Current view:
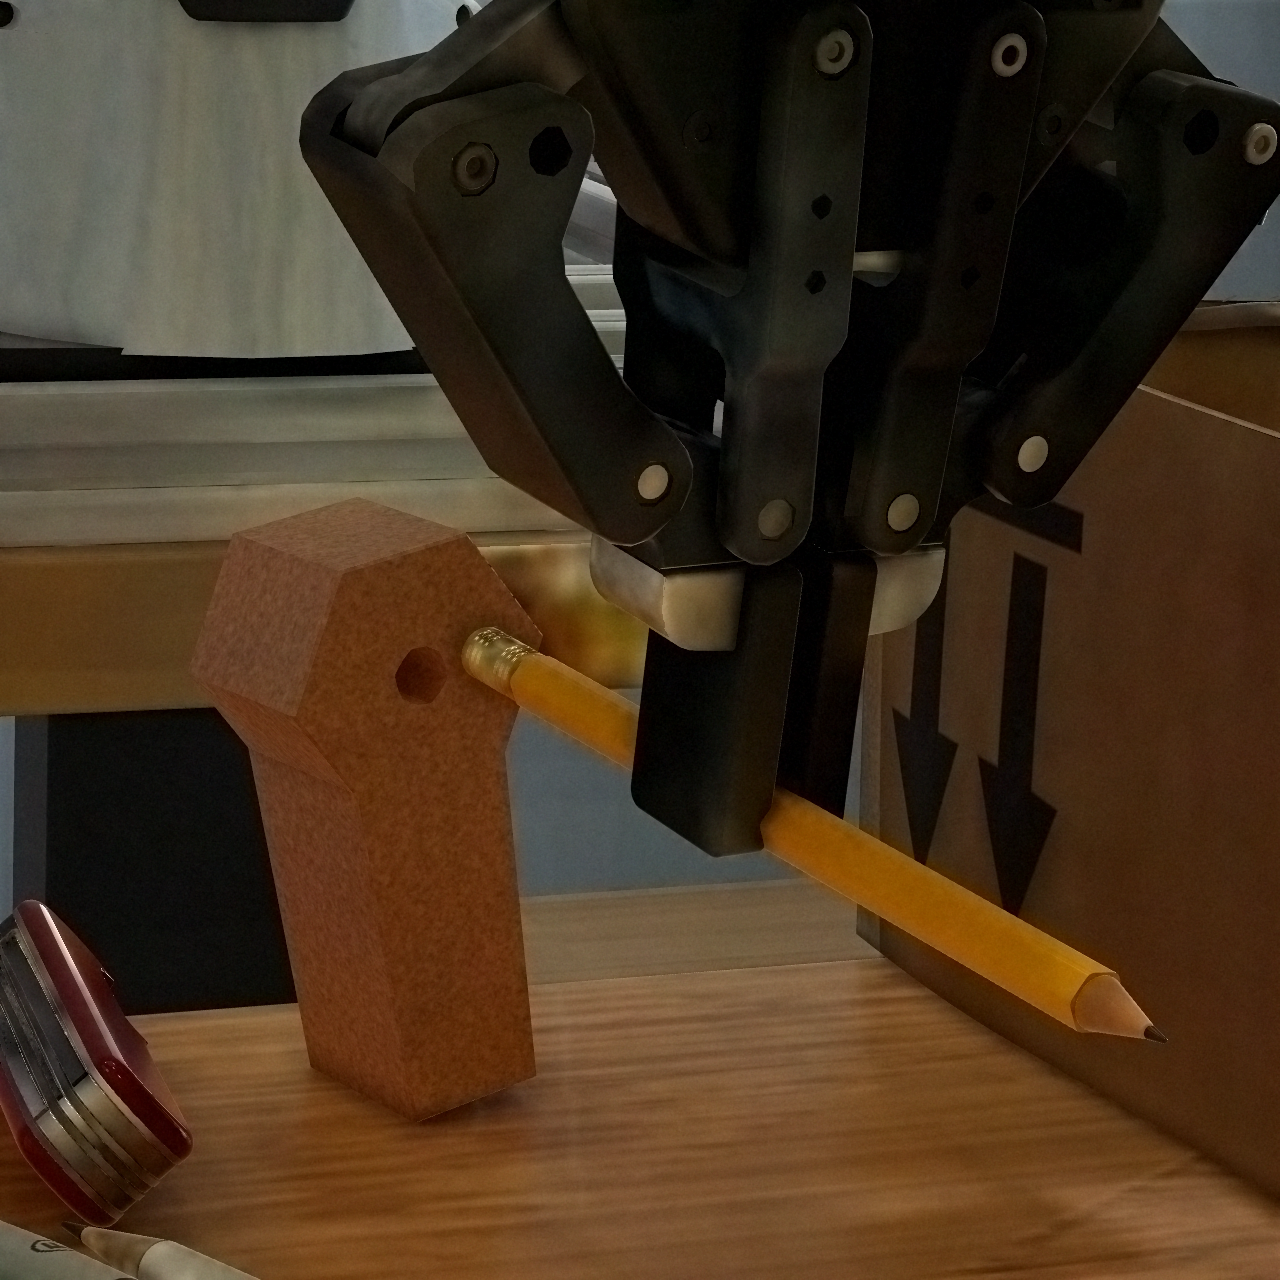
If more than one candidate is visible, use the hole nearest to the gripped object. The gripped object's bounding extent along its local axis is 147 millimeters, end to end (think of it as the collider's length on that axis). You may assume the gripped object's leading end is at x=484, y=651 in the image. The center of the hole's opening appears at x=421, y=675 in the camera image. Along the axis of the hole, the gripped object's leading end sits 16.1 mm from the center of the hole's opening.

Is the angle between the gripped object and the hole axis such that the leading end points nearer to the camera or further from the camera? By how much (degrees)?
0°
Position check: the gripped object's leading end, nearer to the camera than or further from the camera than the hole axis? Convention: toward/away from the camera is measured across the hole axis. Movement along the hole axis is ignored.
Nearer
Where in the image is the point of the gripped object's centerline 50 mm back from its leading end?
x=683, y=765
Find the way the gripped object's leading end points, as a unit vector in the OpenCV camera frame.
[-0.53, -0.29, 0.80]
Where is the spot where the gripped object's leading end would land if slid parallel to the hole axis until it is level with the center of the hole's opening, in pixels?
x=421, y=627
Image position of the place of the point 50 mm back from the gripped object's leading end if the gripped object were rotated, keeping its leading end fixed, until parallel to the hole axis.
x=698, y=729
